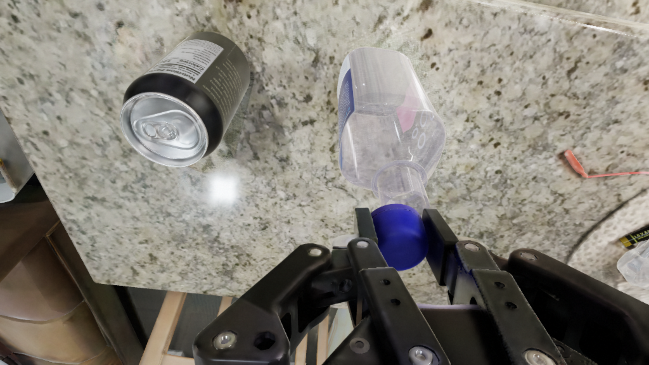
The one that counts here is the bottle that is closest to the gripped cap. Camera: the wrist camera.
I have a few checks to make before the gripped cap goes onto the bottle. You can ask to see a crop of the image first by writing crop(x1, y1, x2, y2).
crop(350, 160, 460, 270)
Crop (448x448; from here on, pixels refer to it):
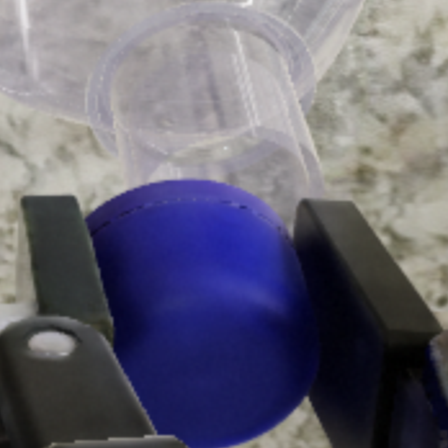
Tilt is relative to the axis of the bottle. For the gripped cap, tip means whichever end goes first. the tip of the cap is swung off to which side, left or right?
left
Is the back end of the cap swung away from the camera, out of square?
No
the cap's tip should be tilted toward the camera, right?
yes
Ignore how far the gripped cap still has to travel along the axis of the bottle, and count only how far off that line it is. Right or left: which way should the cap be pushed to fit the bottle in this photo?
It should be pushed to the right.
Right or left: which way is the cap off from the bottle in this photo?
It's off to the left.
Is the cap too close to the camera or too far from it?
Too far
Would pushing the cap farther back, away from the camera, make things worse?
Yes
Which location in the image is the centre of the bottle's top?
(224, 198)
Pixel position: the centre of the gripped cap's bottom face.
(175, 269)
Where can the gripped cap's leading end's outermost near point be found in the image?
(153, 180)
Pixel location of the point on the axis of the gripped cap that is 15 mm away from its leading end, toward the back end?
(194, 352)
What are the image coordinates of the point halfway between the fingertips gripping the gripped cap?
(175, 265)
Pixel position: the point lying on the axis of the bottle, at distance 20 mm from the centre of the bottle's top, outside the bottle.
(254, 315)
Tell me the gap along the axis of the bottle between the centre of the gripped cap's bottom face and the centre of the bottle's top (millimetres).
5.2 mm
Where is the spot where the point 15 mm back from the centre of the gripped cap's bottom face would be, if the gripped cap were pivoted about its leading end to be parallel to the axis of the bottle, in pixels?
(192, 359)
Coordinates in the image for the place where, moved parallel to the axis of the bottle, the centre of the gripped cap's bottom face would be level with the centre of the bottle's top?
(169, 240)
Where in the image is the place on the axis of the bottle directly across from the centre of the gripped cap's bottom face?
(232, 226)
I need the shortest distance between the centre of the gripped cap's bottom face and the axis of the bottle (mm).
10.1 mm
